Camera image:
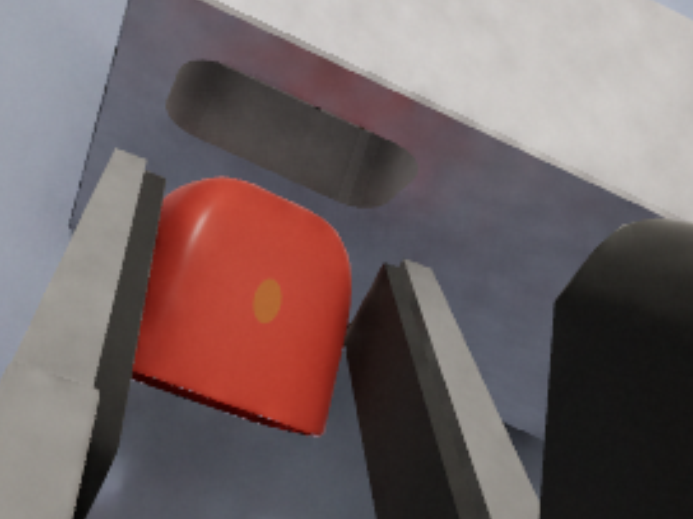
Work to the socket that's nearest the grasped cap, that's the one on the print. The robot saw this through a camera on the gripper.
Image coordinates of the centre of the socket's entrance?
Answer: (287, 139)
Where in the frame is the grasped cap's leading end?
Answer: (265, 199)
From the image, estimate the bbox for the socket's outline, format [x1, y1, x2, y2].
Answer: [158, 47, 434, 217]
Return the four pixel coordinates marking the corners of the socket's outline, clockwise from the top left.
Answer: (187, 47), (434, 161), (371, 217), (158, 120)
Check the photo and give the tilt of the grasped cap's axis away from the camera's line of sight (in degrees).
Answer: 74°
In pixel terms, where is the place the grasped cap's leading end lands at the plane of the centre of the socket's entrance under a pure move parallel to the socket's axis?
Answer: (283, 154)
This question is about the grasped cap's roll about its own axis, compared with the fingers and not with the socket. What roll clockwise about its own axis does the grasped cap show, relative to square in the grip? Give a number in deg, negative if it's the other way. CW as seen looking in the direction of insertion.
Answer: 14
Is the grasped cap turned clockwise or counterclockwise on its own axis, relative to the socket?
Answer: clockwise
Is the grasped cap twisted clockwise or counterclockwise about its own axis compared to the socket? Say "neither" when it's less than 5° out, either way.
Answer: clockwise
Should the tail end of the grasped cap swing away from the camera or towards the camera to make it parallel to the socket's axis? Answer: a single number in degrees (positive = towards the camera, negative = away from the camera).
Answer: 9
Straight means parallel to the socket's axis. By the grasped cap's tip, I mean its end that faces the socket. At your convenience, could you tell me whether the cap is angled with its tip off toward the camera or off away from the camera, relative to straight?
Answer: Toward
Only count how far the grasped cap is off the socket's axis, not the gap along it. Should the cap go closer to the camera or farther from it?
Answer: Closer
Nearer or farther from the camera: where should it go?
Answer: nearer
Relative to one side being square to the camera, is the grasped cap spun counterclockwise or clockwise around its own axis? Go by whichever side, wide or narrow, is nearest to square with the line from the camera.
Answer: clockwise
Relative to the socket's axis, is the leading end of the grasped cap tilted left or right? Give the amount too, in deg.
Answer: left, 4°
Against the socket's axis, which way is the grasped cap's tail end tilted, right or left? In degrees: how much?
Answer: right, 4°
